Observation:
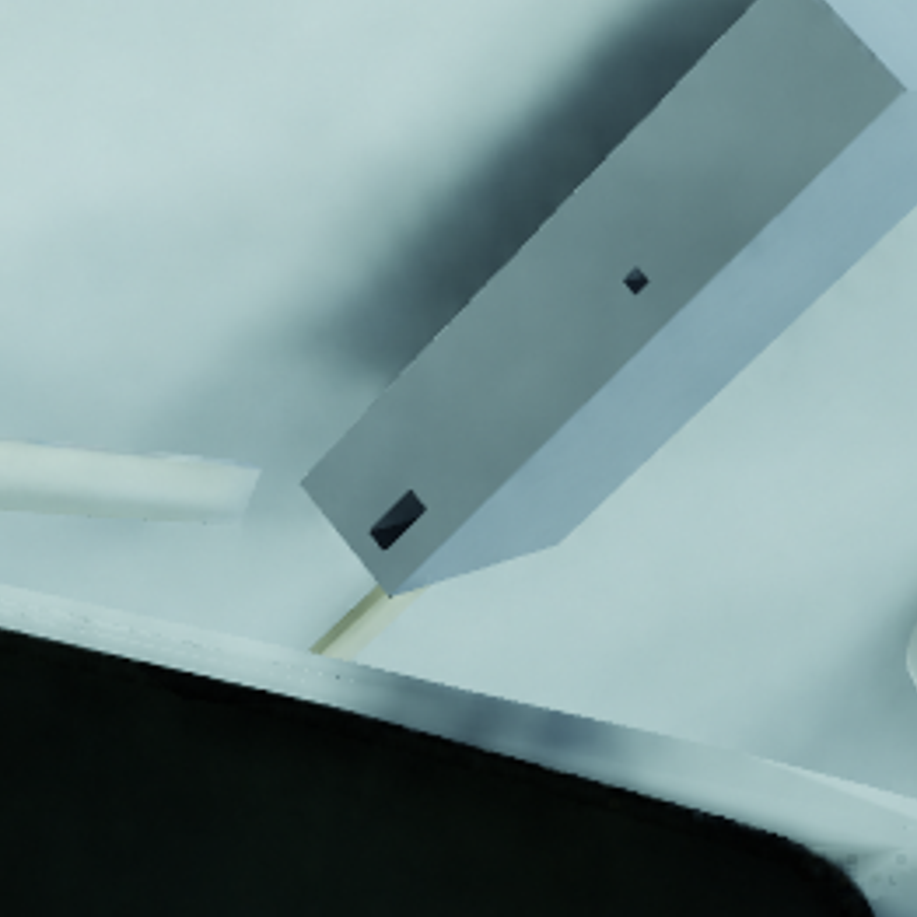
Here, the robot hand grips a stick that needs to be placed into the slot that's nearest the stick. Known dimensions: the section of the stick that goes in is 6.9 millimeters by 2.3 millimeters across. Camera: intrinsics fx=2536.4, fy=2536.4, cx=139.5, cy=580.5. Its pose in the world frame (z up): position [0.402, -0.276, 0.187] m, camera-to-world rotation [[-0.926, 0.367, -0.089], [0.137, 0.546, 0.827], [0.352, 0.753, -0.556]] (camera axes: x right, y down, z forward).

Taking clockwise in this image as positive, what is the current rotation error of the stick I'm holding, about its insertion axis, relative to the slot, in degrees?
-26°
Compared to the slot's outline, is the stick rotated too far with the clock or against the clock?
against
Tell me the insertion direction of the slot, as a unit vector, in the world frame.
[-0.66, 0.66, -0.36]
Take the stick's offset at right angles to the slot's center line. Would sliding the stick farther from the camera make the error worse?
No
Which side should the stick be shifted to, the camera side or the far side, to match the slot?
The far side, 2 mm.
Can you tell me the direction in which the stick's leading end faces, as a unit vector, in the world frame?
[-0.53, 0.80, -0.29]
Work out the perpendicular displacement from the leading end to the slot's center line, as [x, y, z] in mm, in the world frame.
[2.5, 5.0, 4.6]
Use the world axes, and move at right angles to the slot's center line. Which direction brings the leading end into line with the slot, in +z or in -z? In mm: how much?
+z, 5 mm
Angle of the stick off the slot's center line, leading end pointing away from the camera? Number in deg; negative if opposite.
7
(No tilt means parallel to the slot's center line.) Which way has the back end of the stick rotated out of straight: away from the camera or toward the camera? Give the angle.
Toward the camera, 7°
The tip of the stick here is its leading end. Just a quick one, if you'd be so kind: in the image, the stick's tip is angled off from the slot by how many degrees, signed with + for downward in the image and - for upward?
+9°
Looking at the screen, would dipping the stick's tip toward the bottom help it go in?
No
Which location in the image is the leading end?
(241, 493)
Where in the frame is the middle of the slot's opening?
(397, 520)
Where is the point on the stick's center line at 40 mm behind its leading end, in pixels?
(36, 469)
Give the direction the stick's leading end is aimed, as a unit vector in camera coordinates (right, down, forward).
[0.50, 0.02, 0.87]
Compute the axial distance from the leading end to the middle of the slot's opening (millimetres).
33 mm
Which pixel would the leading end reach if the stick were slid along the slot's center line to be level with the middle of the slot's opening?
(399, 458)
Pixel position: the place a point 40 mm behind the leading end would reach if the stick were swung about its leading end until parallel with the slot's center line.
(4, 546)
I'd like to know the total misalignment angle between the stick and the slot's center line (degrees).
11°
